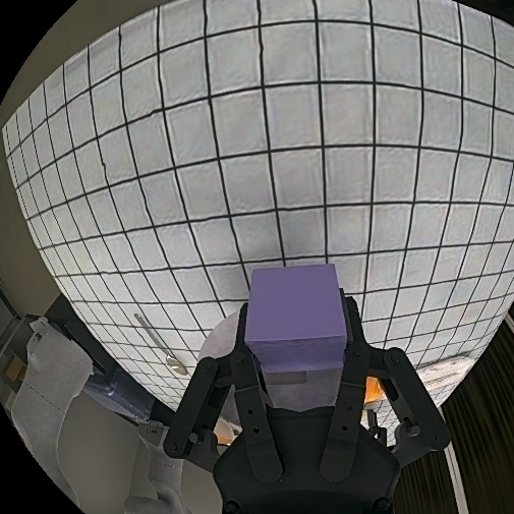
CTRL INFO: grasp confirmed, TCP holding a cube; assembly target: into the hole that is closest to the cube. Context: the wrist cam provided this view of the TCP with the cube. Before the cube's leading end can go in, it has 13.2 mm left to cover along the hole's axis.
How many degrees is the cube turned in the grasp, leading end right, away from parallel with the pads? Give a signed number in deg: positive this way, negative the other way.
0

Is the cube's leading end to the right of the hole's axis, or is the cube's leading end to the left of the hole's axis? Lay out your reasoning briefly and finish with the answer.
Leading end at (303, 339), hole at (268, 354)
Gap along the axis ≈ 13.2 mm
Pushed straight in, it lands at (304, 350)
Its miss has a component of 35.9 px right
Scale that way ≈ 1.37 px/mm
Offset = 35.9 / 1.37 = 26.2 mm
Answer: right

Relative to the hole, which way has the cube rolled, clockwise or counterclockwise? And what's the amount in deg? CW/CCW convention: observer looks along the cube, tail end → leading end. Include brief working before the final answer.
Across its leading end, its midline runs from (266, 341) to (339, 336)
Matched to the hole, that would run from (266, 341) to (339, 336)
So it's rolled about 0°
Answer: 0 degrees

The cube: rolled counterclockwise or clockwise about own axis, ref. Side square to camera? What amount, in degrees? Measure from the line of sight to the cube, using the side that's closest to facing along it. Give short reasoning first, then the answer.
Across its leading end, its midline runs from (266, 341) to (339, 336)
Square to the camera, that would run from (266, 345) to (339, 332)
So it's rolled about 7° clockwise
Answer: 7 degrees clockwise

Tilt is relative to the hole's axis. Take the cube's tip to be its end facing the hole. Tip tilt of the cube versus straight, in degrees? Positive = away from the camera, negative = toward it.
+10°

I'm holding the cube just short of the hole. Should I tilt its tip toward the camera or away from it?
Toward the camera.
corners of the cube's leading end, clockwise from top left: (268, 313), (335, 308), (344, 368), (265, 373)
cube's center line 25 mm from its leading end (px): (299, 321)
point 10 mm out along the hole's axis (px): (266, 347)
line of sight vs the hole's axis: 35 degrees
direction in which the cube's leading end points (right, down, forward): [0.05, 0.73, 0.69]
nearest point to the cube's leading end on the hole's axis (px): (265, 344)
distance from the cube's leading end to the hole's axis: 26.4 mm
